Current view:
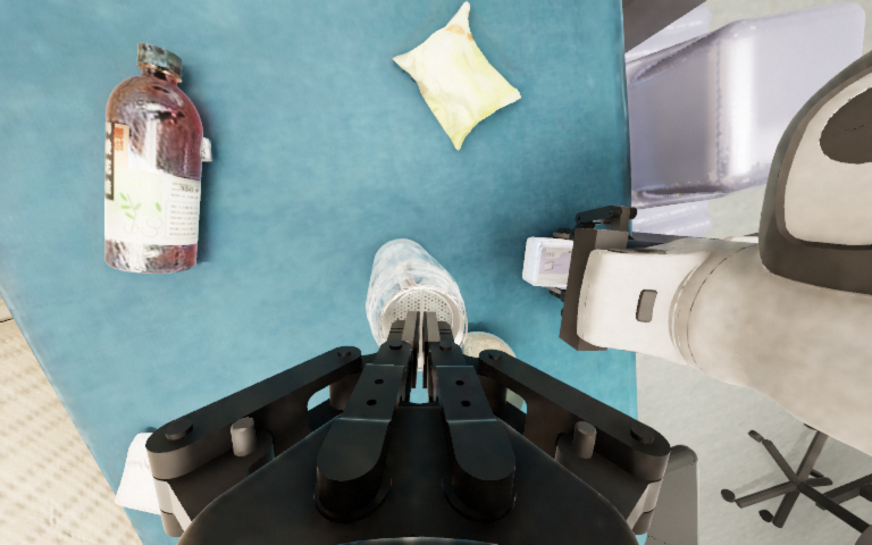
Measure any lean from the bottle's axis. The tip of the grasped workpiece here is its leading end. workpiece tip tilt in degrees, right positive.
4
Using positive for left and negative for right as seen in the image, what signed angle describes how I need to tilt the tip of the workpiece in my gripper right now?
4°
